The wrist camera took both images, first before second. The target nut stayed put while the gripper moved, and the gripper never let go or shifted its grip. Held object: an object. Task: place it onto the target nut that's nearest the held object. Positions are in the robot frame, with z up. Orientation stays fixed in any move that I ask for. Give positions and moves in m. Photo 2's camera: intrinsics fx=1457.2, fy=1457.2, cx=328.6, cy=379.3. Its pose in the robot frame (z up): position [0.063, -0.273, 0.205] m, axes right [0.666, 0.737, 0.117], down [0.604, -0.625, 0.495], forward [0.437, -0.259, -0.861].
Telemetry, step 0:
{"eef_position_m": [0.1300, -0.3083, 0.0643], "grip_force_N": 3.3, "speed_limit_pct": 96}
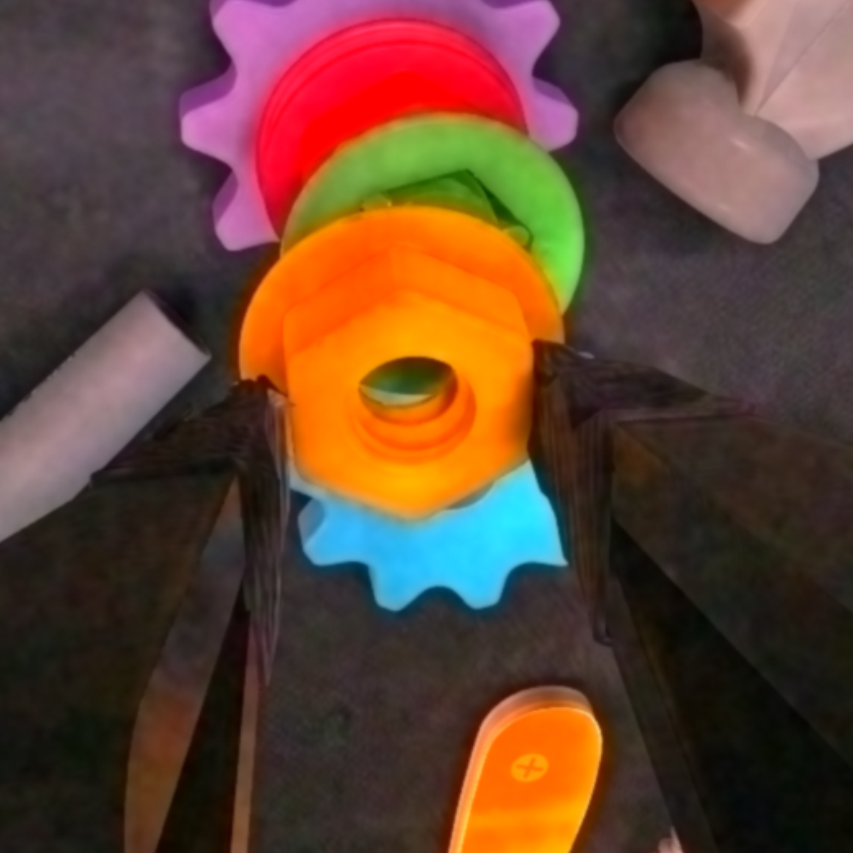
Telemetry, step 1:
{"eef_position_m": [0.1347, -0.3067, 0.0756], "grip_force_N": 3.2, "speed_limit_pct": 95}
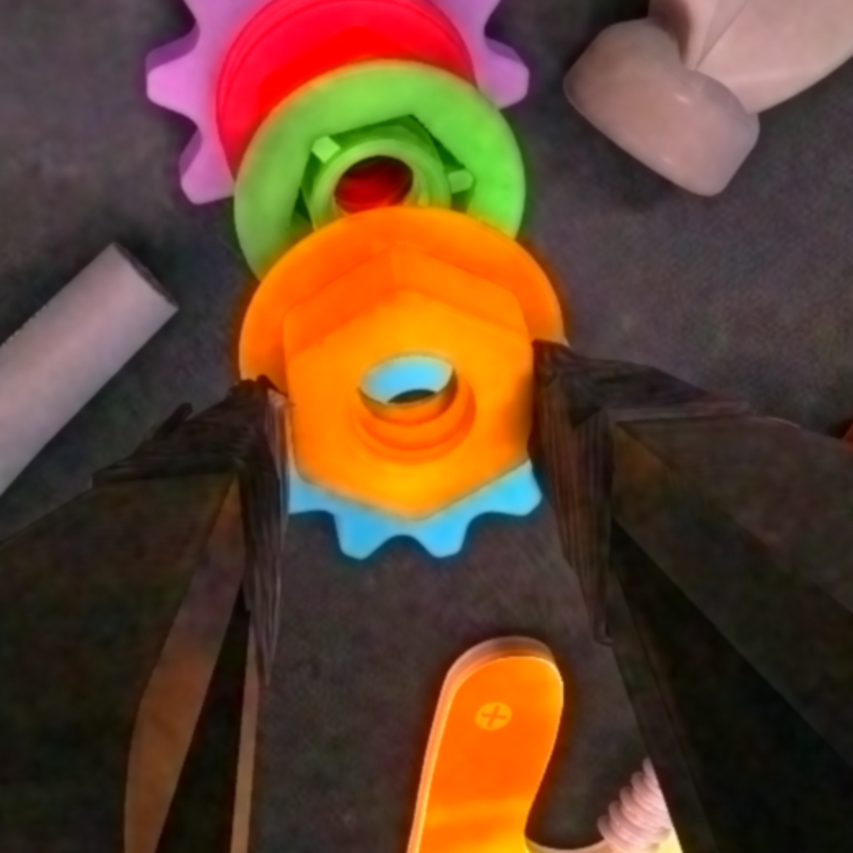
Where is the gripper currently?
[0.1347, -0.3067, 0.0756]
